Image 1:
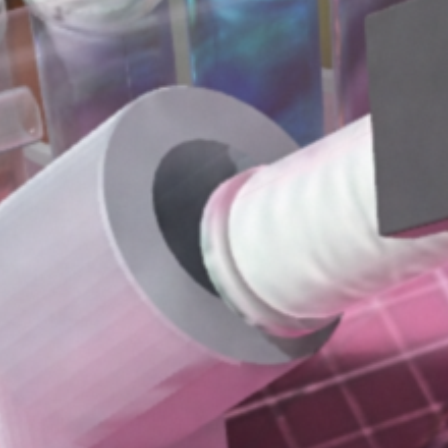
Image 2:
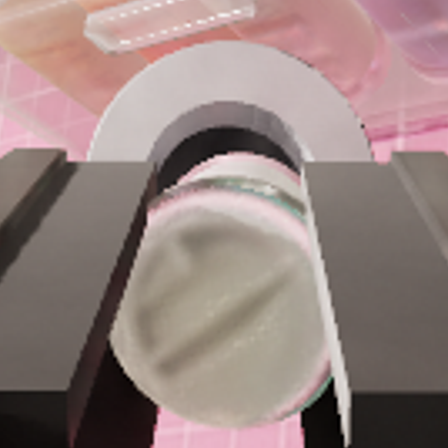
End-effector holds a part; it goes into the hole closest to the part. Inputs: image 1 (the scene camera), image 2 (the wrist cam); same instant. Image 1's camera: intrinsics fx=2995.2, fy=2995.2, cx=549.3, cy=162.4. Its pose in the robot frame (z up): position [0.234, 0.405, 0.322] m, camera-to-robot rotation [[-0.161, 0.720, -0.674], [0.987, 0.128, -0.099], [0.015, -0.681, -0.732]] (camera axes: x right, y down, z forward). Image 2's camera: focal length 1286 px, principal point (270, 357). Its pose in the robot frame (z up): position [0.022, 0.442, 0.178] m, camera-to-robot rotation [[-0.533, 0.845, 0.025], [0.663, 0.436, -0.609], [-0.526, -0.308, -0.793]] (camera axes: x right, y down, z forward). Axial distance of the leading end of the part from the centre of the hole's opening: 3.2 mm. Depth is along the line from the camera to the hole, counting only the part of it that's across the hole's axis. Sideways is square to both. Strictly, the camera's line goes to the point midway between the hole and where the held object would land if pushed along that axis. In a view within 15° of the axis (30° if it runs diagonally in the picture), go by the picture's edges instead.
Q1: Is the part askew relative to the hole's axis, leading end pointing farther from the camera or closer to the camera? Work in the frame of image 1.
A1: Farther

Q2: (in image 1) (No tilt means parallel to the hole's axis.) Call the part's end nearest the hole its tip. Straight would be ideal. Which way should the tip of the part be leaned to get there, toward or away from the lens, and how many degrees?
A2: Toward the lens, 6°

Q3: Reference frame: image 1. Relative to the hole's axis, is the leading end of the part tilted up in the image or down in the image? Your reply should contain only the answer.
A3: Up

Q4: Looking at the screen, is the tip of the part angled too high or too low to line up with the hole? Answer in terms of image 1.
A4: Too high

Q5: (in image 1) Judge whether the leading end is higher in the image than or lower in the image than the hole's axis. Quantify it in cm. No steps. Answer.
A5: Lower, 0.6 cm

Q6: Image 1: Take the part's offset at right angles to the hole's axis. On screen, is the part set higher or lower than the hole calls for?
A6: lower
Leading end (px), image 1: (268, 257)
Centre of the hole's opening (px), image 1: (230, 223)
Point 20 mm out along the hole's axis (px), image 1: (336, 148)
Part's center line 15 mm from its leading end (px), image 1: (346, 215)
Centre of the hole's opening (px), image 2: (231, 190)
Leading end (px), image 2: (244, 236)
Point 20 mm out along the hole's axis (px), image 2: (233, 176)
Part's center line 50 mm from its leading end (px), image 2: (223, 281)
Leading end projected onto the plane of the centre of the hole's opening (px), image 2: (244, 237)
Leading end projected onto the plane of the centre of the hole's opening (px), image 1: (251, 268)
